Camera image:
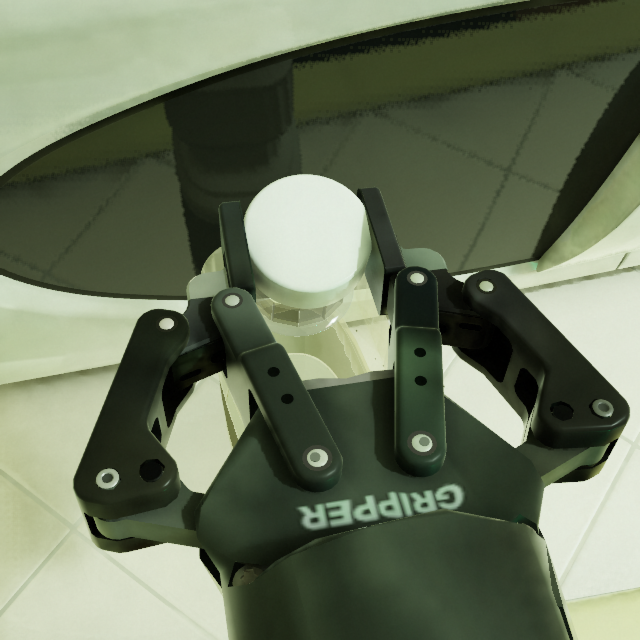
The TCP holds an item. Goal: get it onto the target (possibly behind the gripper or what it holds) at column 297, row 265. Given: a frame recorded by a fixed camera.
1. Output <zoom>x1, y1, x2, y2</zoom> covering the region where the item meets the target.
<zoom>180, 160, 410, 390</zoom>
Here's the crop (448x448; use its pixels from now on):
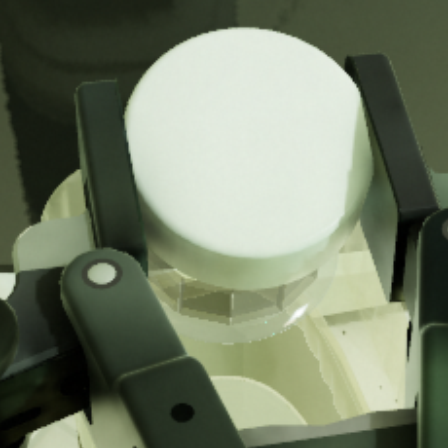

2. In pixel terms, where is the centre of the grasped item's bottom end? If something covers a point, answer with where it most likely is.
(243, 175)

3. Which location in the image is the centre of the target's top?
(228, 205)

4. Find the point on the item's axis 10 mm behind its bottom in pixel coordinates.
(248, 148)

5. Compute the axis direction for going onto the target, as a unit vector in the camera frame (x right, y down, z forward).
[-0.06, 0.49, 0.87]

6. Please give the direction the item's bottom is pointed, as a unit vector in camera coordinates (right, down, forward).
[-0.10, 0.35, 0.93]

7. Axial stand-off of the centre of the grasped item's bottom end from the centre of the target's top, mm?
9 mm

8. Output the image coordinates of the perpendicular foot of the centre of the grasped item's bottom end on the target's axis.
(230, 176)

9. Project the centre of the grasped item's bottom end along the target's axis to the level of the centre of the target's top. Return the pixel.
(240, 204)

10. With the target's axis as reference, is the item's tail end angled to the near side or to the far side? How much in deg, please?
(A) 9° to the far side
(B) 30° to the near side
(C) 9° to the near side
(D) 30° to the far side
C

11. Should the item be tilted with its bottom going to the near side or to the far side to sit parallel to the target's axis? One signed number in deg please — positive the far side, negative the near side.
-9

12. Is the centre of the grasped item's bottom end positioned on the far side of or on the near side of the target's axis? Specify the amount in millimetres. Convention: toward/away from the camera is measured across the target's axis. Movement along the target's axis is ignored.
0 mm

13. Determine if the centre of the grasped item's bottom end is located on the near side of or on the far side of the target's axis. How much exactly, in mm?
0 mm

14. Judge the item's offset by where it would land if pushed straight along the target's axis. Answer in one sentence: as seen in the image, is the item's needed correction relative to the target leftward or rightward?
Its needed correction is leftward.

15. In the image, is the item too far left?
No

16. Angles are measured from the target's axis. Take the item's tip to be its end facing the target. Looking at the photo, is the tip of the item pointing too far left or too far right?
It's pointing too far left.
